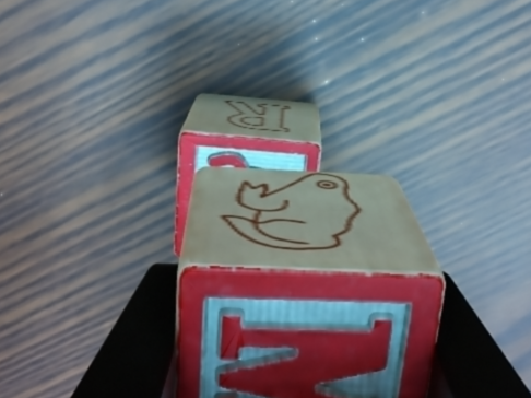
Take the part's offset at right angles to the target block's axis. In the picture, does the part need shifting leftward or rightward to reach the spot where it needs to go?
It needs shifting leftward.
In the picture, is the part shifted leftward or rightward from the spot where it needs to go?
It's shifted rightward.
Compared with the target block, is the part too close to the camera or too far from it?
Too close
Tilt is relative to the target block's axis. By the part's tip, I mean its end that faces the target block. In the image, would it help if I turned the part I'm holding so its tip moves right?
Yes
